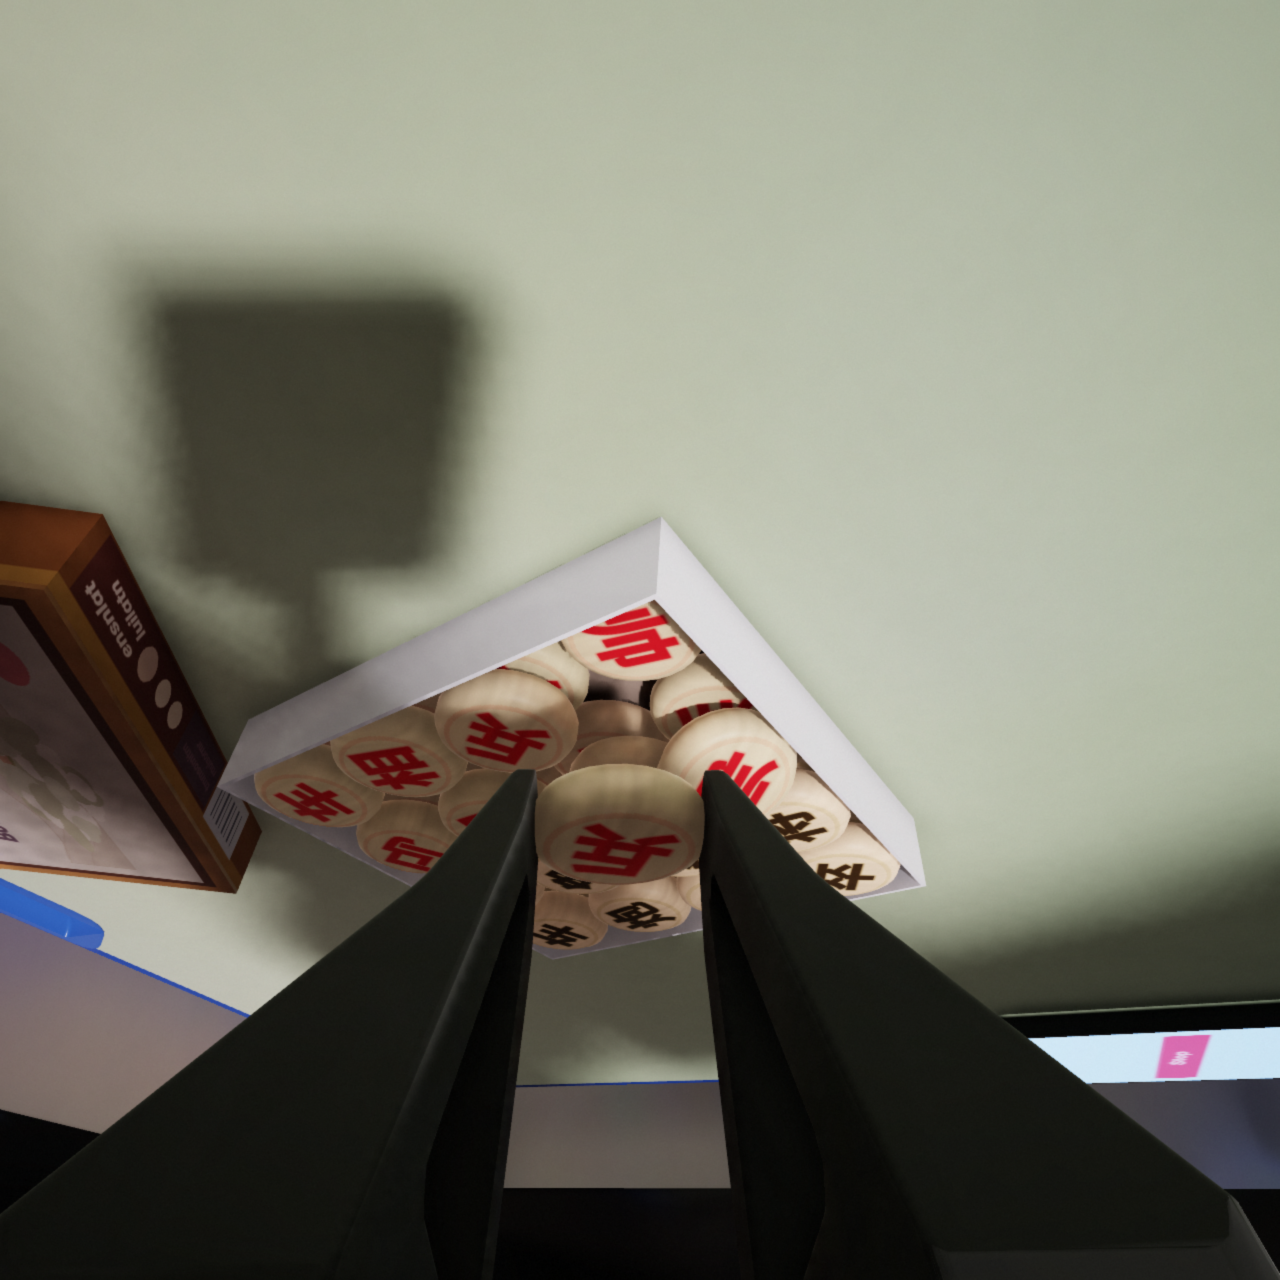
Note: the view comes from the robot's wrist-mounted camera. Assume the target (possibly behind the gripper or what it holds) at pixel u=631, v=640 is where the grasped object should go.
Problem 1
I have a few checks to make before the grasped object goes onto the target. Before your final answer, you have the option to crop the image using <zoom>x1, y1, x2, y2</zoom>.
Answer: <zoom>430, 510, 890, 970</zoom>
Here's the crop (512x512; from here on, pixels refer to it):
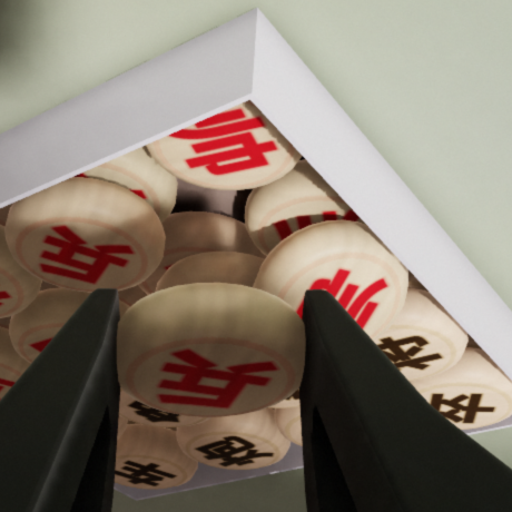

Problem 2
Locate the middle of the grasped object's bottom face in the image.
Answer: [210, 326]

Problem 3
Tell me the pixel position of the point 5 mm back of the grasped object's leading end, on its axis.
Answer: [210, 359]

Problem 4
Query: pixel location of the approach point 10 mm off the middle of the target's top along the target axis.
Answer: [219, 196]

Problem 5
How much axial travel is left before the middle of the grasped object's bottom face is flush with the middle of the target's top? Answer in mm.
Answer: 28.9 mm

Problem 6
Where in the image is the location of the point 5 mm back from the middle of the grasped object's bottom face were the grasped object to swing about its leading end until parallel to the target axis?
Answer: [207, 360]

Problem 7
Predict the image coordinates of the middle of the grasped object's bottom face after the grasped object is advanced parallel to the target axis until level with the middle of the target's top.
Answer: [225, 163]

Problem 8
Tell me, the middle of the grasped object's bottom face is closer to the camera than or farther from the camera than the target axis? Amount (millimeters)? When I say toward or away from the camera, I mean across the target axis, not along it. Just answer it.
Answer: 4.3 mm farther

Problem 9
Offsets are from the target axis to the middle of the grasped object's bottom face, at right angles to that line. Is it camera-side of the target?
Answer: No.

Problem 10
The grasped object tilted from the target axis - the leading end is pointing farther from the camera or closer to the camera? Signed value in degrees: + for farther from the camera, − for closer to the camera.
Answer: +1
